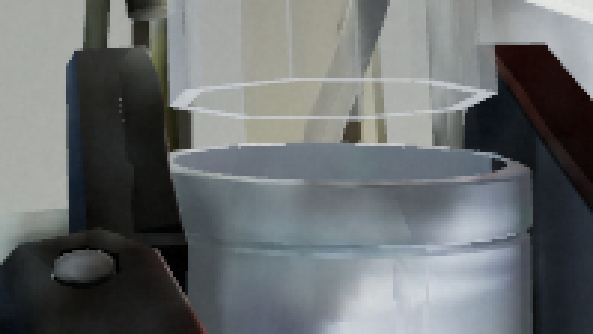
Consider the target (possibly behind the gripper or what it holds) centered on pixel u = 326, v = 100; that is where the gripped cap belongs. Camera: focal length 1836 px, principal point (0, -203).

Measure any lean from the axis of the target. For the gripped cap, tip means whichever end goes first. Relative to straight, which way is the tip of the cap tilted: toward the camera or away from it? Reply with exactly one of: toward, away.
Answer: toward

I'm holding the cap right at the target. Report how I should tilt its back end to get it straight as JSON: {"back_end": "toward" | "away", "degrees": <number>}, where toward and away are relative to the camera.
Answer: {"back_end": "toward", "degrees": 11.8}

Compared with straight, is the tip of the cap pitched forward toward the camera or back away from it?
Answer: The tip is pitched forward toward the camera.

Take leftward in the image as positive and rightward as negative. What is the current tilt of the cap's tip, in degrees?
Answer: -1.8°

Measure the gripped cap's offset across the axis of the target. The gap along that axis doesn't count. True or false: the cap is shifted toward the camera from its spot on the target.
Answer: False
